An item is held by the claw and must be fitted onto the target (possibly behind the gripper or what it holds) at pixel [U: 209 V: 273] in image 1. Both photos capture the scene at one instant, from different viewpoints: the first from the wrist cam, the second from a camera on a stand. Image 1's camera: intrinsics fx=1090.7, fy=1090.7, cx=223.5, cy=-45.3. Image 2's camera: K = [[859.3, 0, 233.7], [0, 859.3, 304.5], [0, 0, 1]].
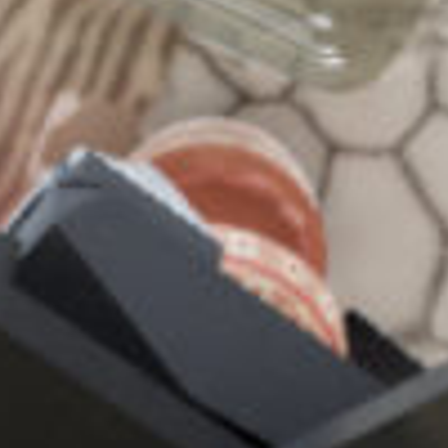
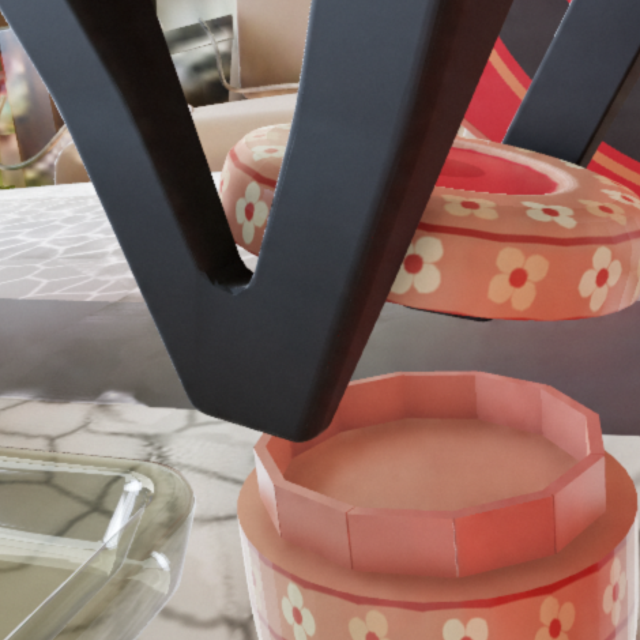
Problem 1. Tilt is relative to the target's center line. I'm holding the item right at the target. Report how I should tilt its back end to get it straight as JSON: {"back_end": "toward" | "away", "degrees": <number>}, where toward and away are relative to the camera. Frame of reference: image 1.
{"back_end": "toward", "degrees": 15}
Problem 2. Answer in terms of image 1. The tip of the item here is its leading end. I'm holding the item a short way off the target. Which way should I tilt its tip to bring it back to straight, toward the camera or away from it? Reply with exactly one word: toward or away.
away
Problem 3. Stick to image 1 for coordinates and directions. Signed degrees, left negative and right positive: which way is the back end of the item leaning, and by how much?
-6°
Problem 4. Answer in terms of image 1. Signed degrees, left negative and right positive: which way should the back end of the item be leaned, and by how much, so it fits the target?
+6°
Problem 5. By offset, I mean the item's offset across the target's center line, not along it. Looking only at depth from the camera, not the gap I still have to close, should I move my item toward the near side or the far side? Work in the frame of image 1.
Toward the near side.
